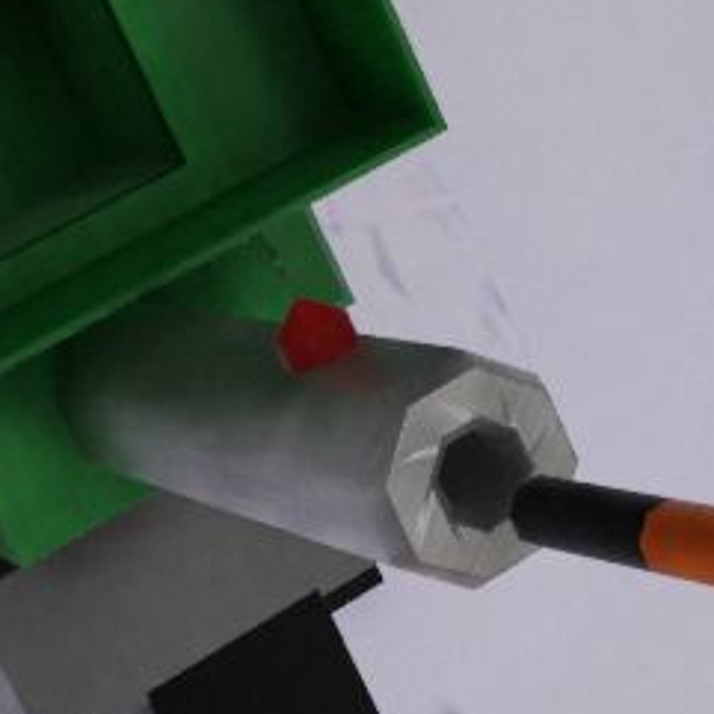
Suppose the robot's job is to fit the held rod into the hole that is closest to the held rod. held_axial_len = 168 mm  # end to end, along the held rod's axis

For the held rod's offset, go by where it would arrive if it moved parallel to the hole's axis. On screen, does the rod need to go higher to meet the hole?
Yes

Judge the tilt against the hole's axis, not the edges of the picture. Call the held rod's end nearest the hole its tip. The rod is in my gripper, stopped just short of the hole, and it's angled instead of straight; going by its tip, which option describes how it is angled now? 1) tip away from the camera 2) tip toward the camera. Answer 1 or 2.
2

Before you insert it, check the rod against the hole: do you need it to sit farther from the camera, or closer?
Closer
